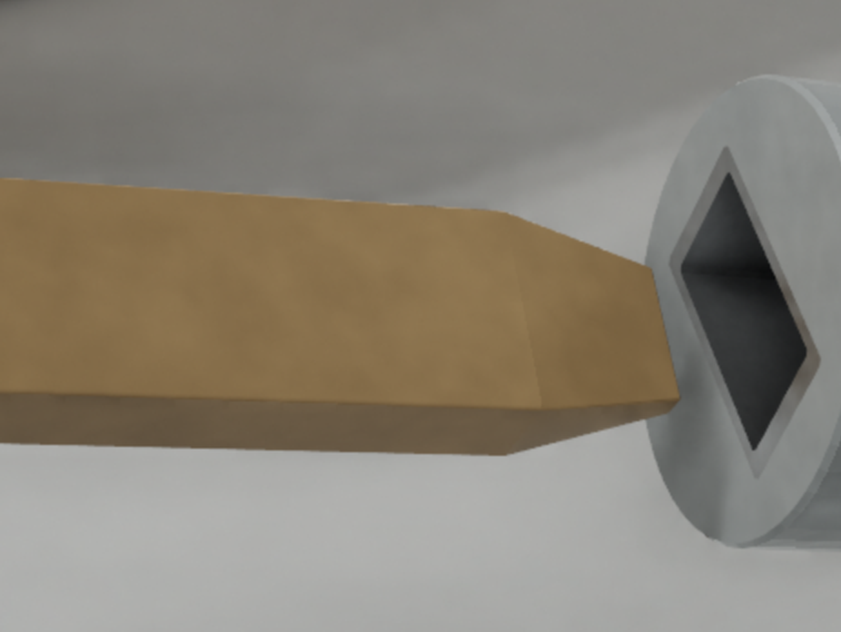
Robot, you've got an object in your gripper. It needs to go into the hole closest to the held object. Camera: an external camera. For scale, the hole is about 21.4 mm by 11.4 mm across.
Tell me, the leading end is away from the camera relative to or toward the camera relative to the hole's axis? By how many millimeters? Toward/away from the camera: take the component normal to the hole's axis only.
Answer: 2.6 mm away

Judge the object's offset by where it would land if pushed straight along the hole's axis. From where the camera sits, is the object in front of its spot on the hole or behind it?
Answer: behind

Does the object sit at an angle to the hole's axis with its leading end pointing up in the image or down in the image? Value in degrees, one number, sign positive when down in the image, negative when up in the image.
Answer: -1

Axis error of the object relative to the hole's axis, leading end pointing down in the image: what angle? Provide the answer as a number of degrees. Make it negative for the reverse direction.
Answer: -1

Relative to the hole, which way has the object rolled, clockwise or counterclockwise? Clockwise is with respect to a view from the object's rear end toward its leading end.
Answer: clockwise

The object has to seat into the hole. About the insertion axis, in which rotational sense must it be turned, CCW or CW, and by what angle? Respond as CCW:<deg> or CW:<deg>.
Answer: CCW:16

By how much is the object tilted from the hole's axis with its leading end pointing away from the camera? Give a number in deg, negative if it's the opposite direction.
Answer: +1

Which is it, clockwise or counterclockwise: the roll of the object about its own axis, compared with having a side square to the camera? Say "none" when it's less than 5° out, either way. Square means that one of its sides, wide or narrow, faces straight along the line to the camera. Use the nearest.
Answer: counterclockwise

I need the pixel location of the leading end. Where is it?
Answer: [661, 339]

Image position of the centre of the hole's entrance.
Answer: [741, 309]

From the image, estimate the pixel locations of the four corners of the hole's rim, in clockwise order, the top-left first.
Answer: [728, 169], [808, 352], [753, 453], [679, 269]

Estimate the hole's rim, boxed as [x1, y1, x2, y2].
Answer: [679, 169, 808, 453]

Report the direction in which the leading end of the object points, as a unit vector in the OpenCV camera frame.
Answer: [0.87, 0.08, 0.49]

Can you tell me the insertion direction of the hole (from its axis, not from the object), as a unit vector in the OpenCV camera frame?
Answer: [0.87, 0.10, 0.48]

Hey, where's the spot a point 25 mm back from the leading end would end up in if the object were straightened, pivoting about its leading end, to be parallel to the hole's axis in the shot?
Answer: [372, 318]

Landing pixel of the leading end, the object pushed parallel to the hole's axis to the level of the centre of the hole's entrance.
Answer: [723, 343]
